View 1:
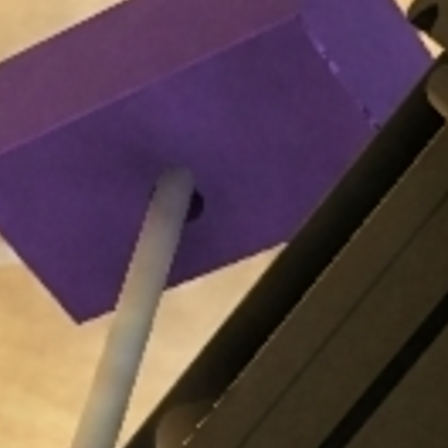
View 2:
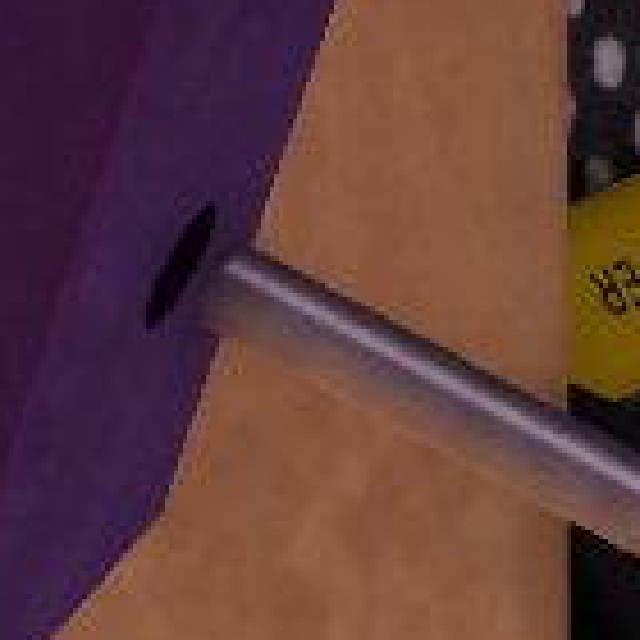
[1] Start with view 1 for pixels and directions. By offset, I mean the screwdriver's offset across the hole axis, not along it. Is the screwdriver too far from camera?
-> No
